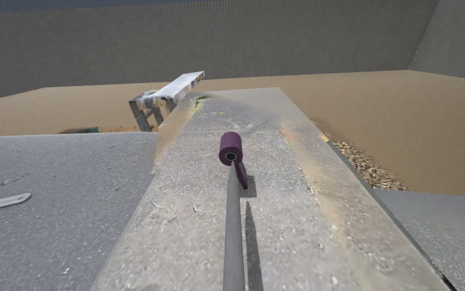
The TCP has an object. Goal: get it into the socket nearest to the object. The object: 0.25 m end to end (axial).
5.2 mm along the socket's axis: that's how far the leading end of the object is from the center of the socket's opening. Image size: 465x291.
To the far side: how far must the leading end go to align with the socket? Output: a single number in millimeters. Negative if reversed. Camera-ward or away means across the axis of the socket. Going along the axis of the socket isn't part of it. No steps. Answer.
-2
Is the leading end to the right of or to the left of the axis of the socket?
Right
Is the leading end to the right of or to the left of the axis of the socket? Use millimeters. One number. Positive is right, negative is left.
+2
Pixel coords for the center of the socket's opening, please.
(230, 156)
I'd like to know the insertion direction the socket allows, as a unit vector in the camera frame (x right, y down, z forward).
[0.00, -0.51, 0.86]
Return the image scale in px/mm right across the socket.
1.2
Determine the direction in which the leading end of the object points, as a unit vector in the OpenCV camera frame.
[0.00, -0.52, 0.86]
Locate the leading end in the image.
(232, 161)
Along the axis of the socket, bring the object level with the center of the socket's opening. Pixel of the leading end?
(232, 158)
